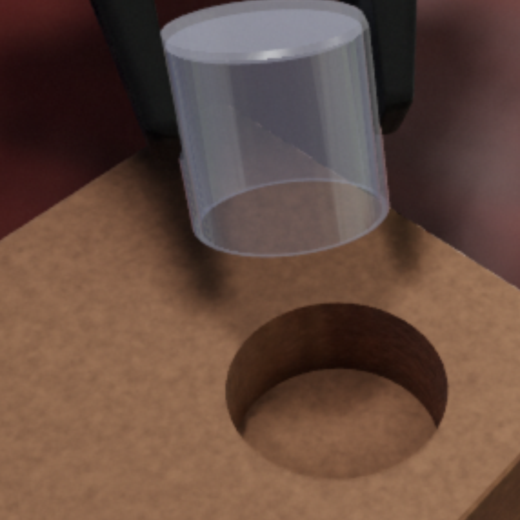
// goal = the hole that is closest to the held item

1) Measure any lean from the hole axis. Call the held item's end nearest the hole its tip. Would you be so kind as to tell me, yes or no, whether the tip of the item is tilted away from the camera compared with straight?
No
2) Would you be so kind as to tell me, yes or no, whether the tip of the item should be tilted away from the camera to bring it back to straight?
Yes
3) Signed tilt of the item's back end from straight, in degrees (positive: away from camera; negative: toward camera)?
+22°
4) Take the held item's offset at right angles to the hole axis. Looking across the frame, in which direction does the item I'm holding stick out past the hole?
To the left.
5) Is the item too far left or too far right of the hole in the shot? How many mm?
Left, 5.4 mm
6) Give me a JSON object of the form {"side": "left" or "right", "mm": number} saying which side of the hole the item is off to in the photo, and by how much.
{"side": "left", "mm": 5.4}
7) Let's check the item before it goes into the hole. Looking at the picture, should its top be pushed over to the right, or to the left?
Right
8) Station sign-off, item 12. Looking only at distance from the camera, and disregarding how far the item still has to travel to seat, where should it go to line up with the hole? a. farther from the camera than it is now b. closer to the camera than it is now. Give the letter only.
b
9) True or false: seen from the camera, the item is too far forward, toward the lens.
False
